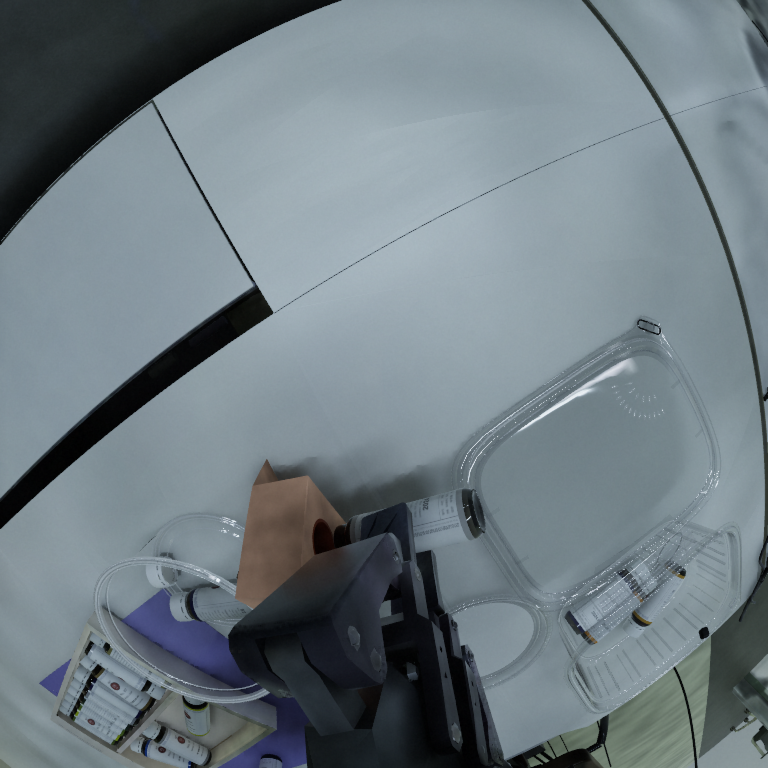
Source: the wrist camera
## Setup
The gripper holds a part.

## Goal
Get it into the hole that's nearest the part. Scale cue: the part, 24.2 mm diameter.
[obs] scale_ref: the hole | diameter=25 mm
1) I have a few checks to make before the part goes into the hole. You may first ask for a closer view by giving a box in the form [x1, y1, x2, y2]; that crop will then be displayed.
[220, 430, 500, 710]
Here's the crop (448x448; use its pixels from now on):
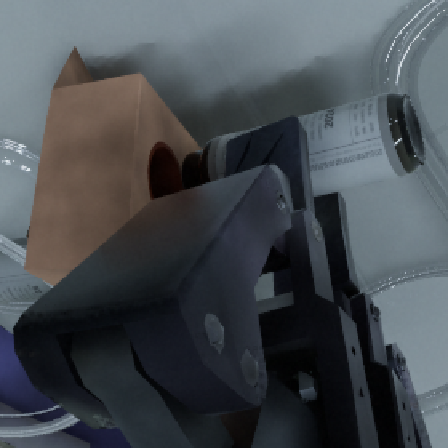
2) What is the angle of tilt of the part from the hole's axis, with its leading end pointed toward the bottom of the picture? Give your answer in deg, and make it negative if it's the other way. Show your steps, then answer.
Leading end at [197, 179]
50 mm back along its center line: [347, 146]
If it were straight, that would be at [354, 151]
The difference has a component of 5.4 px toward the top of the picture
At about 3.36 px/mm, that's 5.4 / 3.36 = 1.6 mm
Its rear end leans asin(1.6 / 50) = 2° that way, so its leading end points toward the bottom of the picture
Answer: 2
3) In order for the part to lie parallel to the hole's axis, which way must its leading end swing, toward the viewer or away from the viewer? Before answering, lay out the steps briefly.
If it were straight, the part would be seen about 71° from end-on
It's seen about 60° from end-on
Its rear end leans 71 - 60 = 11° toward the viewer, so its leading end points away from the viewer
Answer: Toward
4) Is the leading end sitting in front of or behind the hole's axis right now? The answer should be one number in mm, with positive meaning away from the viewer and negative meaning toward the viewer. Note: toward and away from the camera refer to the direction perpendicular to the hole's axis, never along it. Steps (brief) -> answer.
Leading end at [197, 179], hole at [168, 187]
Gap along the axis ≈ 5.0 mm
Pushed straight in, it lands at [183, 182]
Its miss has a component of 15.9 px away from the viewer
Scale that way ≈ 1.19 px/mm
Offset = 15.9 / 1.19 = 13.4 mm
Answer: 13.4
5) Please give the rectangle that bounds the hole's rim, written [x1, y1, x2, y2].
[150, 146, 184, 228]
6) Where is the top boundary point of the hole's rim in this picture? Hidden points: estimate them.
[161, 146]
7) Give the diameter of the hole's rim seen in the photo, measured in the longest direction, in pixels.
82 px
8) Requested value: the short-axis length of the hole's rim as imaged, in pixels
32 px
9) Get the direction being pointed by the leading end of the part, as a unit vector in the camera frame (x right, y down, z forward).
[-0.89, 0.34, 0.31]
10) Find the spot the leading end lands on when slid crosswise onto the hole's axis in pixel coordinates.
[183, 185]
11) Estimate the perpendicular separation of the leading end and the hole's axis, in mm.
13.4 mm
